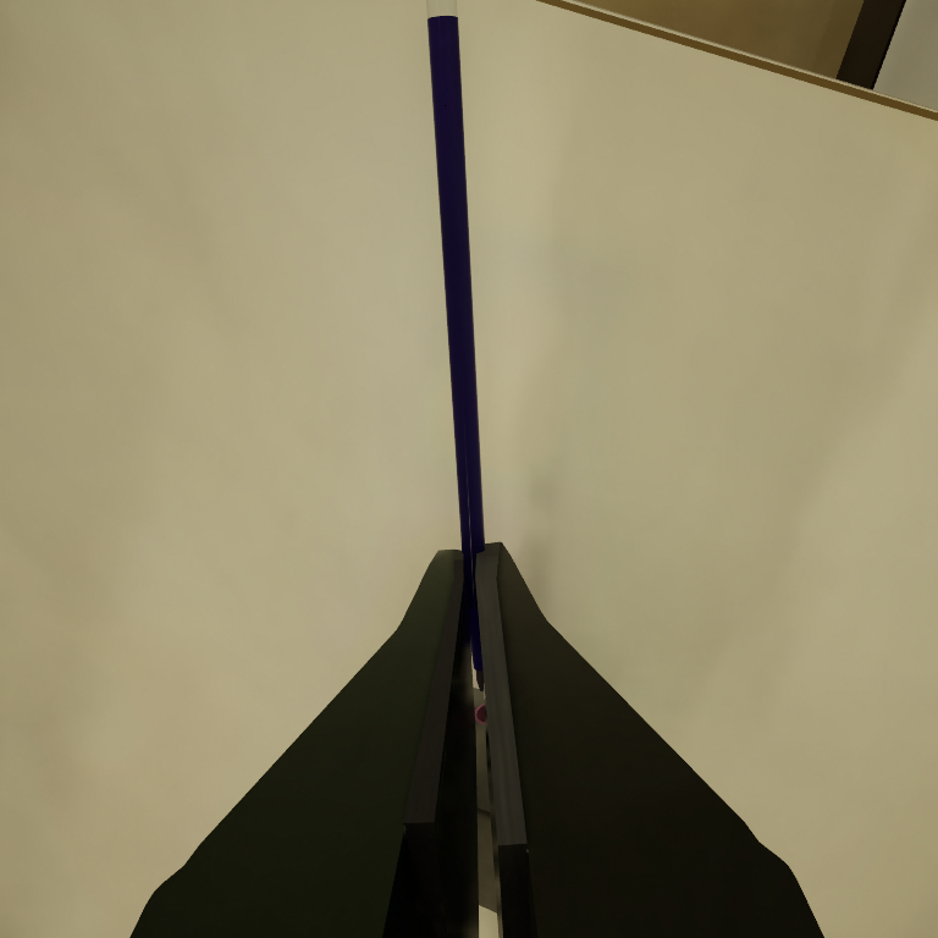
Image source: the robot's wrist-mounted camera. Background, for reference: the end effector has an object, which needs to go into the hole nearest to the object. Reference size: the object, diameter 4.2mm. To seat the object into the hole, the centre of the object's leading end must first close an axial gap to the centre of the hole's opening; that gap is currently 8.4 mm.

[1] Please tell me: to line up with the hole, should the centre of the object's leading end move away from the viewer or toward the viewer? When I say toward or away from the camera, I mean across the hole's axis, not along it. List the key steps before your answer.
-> Leading end at [481, 690], hole at [489, 713]
Gap along the axis ≈ 8.4 mm
Pushed straight in, it lands at [489, 723]
Its miss has a component of 10.3 px toward the viewer
Scale that way ≈ 3.7 px/mm
Offset = 10.3 / 3.7 = 2.8 mm
=> away
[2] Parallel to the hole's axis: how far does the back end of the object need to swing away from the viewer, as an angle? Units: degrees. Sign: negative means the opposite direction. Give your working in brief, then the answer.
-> If it were straight, the object would be seen about 49° from end-on
It's seen about 50° from end-on
Its back end leans 50 - 49 = 1° away from the viewer, so its leading end points toward the viewer
=> -1
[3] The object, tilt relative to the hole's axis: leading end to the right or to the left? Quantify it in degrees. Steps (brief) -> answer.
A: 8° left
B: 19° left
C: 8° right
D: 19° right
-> Leading end at [481, 690]
50 mm back along its center line: [467, 443]
If it were straight, that would be at [423, 453]
The difference has a component of 45.3 px to the right
At about 6.18 px/mm, that's 45.3 / 6.18 = 7.3 mm
Its back end leans asin(7.3 / 50) = 8° that way, so its leading end points to the left
=> A
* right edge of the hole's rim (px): [501, 709]
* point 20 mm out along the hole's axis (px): [469, 632]
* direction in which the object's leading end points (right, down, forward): [0.05, 0.92, 0.38]
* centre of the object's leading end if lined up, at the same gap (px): [481, 680]
